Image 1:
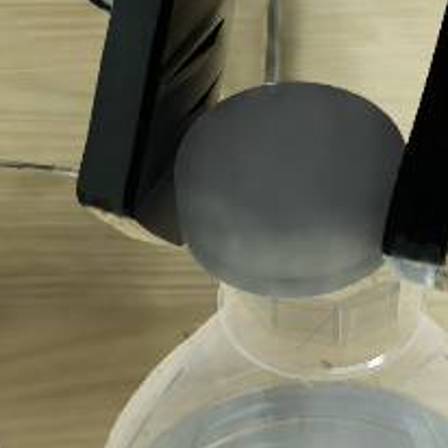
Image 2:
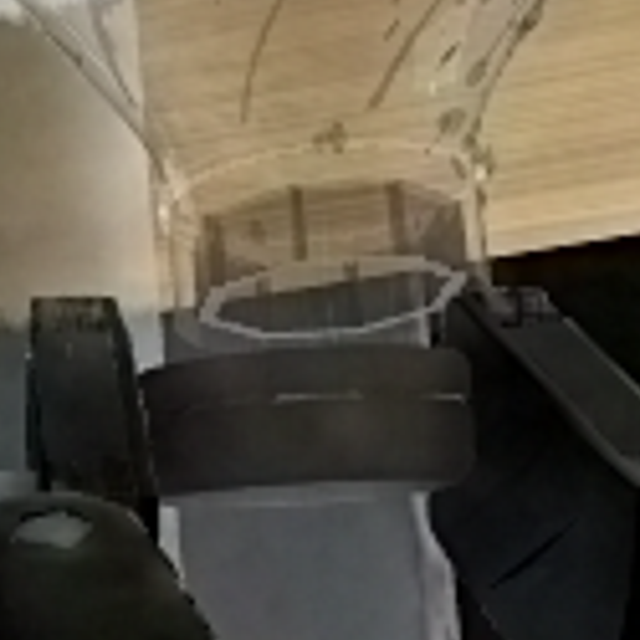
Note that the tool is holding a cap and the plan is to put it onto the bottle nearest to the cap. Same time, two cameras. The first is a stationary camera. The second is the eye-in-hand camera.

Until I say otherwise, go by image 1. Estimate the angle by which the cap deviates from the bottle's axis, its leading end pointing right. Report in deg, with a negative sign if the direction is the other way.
2
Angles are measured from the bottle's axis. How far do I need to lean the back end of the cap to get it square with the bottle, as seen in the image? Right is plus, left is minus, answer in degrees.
2°
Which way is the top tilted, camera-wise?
Toward the camera.
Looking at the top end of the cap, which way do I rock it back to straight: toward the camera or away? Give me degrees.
Away from the camera, 8°
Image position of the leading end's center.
(295, 210)
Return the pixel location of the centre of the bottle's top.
(324, 246)
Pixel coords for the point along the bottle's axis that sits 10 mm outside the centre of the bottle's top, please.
(326, 180)
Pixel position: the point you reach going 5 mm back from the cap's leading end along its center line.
(293, 180)
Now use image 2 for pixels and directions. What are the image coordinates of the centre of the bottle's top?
(330, 299)
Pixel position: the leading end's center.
(292, 370)
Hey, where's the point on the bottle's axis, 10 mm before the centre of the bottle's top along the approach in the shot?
(343, 423)
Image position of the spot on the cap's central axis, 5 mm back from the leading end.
(297, 435)
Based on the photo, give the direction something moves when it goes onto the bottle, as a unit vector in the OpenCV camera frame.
[-0.05, -0.97, 0.24]
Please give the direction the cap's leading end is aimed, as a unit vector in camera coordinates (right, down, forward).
[-0.05, -0.99, 0.10]
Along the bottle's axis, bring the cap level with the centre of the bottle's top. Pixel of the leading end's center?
(286, 304)
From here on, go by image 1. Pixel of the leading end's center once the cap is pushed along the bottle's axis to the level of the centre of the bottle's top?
(295, 245)
